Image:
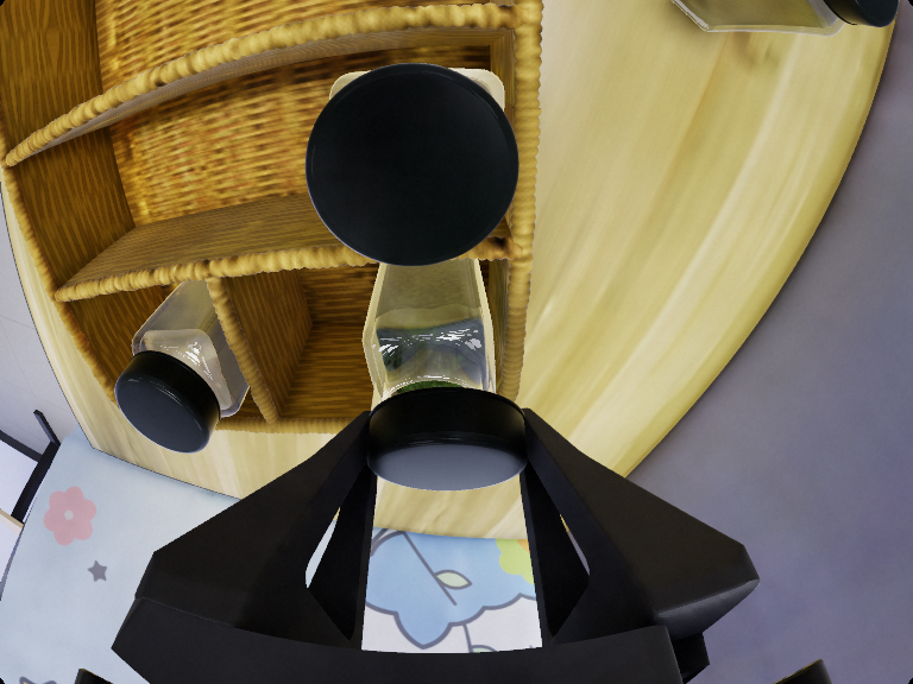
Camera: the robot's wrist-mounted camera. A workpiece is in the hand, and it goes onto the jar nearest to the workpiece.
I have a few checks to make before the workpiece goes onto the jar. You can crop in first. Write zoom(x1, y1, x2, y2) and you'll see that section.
zoom(310, 290, 580, 560)
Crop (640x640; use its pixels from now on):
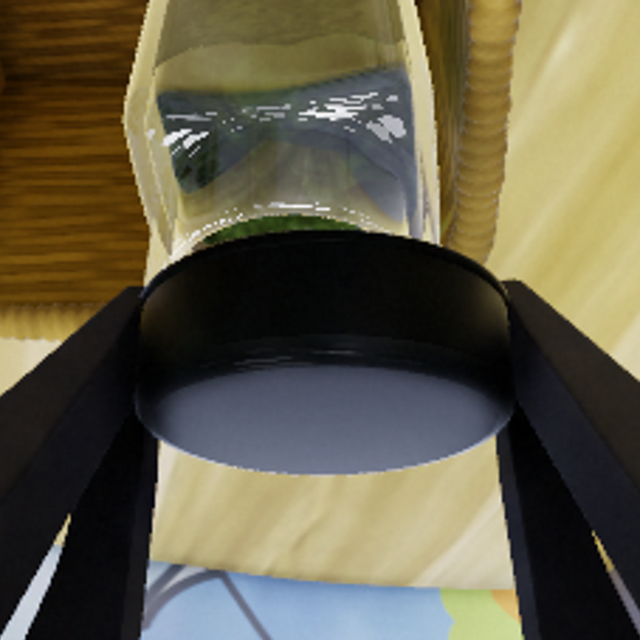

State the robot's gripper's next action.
Tilt the workpiece's tail end 15° towards the camera, pivoting on its leading end. Move the workpiece 4.0 mm left and 5.0 mm away from the camera. Then guide it straight on.
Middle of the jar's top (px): (291, 311)
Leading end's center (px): (324, 321)
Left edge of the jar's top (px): (142, 310)
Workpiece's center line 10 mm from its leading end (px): (325, 400)
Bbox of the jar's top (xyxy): [142, 203, 439, 395]
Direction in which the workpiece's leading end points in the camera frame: [-0.02, -0.79, 0.61]
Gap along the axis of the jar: 5.9 mm
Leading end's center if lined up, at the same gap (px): (290, 347)
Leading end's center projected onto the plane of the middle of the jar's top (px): (323, 284)
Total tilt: 15°
